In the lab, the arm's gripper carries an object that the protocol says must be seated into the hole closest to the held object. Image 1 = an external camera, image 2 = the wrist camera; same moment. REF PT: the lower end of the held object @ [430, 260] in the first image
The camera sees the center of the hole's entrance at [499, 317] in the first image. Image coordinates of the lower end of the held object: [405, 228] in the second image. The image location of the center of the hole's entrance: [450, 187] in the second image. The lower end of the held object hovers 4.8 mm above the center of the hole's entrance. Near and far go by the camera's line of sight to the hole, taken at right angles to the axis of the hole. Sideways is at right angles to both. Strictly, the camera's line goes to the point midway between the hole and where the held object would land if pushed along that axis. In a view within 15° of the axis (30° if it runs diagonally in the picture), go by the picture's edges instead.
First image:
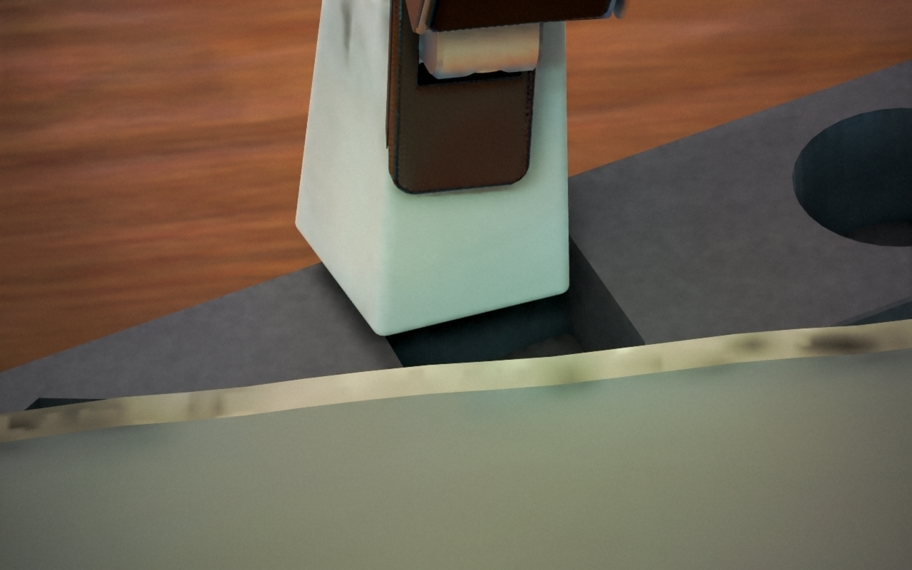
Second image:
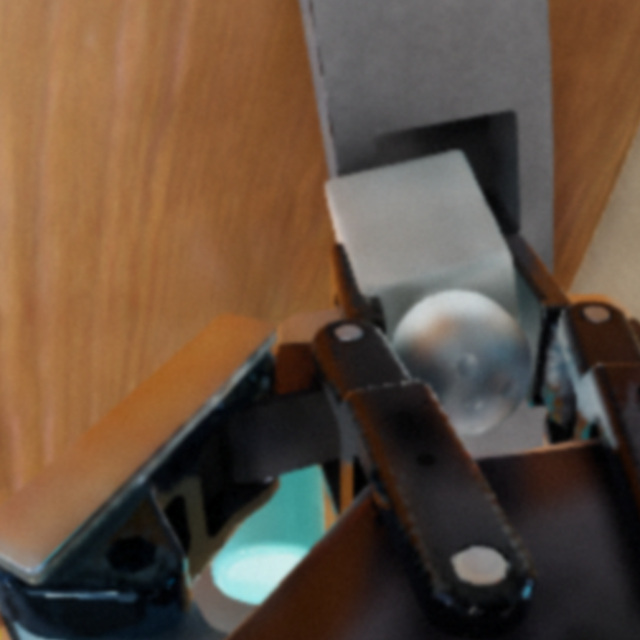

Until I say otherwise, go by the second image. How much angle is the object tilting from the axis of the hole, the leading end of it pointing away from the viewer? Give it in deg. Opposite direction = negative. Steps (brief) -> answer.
If it were straight, the object would be seen about 34° from end-on
It's seen about 23° from end-on
Its back end leans 34 - 23 = 11° toward the viewer, so its leading end points away from the viewer
Answer: 11
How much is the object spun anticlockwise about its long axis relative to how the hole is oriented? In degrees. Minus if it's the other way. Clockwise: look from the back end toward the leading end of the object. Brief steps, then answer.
Across its leading end, its midline runs from [337, 243] to [472, 212]
Matched to the hole, that would run from [337, 240] to [472, 215]
So it's rolled about 3° anticlockwise
Answer: 3
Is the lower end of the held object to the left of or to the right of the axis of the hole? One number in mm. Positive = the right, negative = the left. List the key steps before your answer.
Leading end at [405, 228], hole at [450, 187]
Gap along the axis ≈ 4.8 mm
Pushed straight in, it lands at [401, 218]
Its miss has a component of 57.7 px to the left
Scale that way ≈ 3.87 px/mm
Offset = 57.7 / 3.87 = 14.9 mm
Answer: -14.9
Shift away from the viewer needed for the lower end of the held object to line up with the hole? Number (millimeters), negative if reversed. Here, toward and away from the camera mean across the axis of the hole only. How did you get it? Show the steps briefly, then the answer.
The second image: leading end at [405, 228], hole at [450, 187]
The first image: leading end at [430, 260], hole at [499, 317]
Let g be the gap along the axis, d the offset away from the second image's camera, and s the offset to the right in the second image
s ≈ -14.9 mm
In the second image it looks 3.6 mm out along the axis: 0.54 g + 0.84 d + 0.06 s = 3.6
In the first image it looks 11.0 mm out along the axis: 0.75 g - 0.38 d - 0.55 s = 11.0
Solving: g = 4.9 mm, d = 2.2 mm
Answer: -2.2
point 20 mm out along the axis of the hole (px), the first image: [487, 225]
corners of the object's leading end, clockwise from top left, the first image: [291, 226], [479, 184], [572, 294], [377, 341]
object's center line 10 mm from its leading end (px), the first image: [433, 210]
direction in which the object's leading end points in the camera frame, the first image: [-0.05, 0.81, 0.58]
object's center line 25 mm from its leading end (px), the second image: [422, 268]
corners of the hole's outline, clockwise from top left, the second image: [371, 135], [516, 108], [520, 233], [387, 260]
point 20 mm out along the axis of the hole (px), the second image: [472, 227]
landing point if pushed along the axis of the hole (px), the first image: [433, 281]
